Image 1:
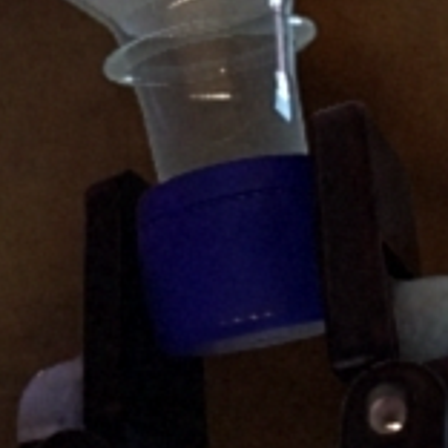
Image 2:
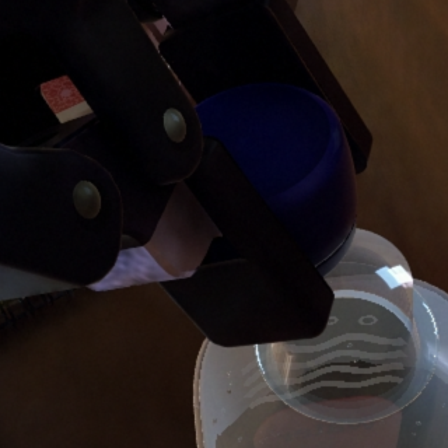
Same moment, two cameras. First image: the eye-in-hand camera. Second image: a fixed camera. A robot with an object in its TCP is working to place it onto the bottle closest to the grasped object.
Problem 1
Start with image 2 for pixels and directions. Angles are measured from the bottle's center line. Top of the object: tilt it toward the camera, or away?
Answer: Toward
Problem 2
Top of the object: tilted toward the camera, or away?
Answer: Away
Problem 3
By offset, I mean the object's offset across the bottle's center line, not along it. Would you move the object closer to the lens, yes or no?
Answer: Yes
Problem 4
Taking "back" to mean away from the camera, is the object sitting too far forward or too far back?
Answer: too far back
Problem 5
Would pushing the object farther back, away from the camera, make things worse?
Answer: Yes
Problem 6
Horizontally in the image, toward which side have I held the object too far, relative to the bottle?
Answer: The left.
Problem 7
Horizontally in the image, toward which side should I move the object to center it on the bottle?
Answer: The right.
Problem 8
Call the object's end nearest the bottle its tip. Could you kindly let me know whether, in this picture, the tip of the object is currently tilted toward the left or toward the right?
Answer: The tip is tilted toward the right.
